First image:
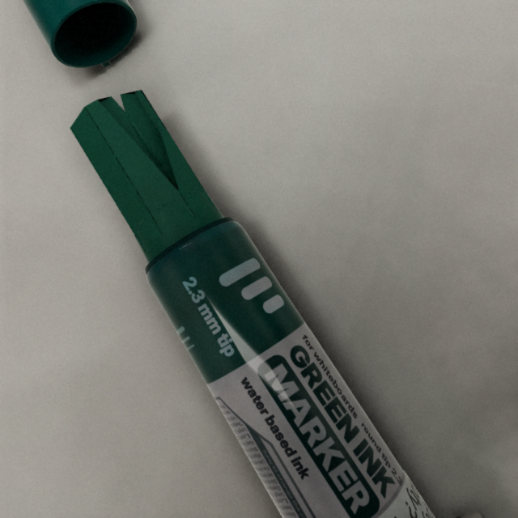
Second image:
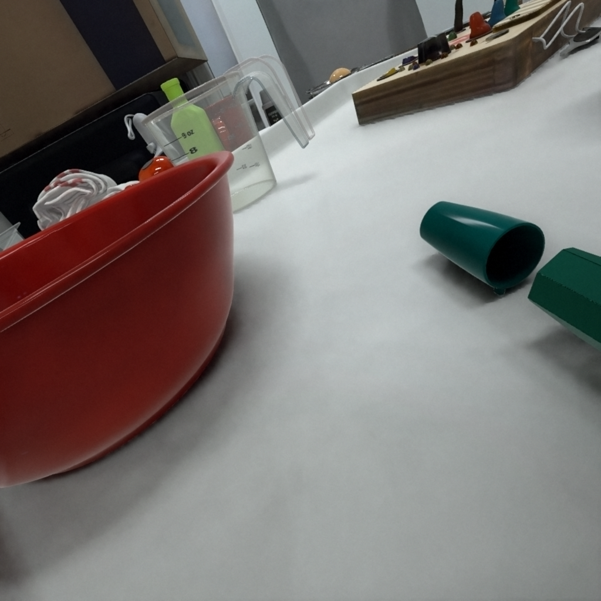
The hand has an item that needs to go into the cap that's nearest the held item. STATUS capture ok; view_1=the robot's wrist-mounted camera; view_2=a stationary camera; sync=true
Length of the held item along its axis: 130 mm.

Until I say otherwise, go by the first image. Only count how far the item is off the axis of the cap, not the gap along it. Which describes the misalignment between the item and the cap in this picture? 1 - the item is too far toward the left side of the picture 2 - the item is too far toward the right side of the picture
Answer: 1

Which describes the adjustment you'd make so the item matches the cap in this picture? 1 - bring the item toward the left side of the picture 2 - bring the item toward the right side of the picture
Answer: 2

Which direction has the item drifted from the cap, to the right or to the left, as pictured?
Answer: It has drifted to the left.

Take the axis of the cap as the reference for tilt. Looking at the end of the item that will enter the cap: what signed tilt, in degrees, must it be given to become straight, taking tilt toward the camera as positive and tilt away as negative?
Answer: -3°

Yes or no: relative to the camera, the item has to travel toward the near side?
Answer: No

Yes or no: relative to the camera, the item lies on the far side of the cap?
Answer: No

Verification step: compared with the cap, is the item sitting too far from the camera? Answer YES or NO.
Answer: NO
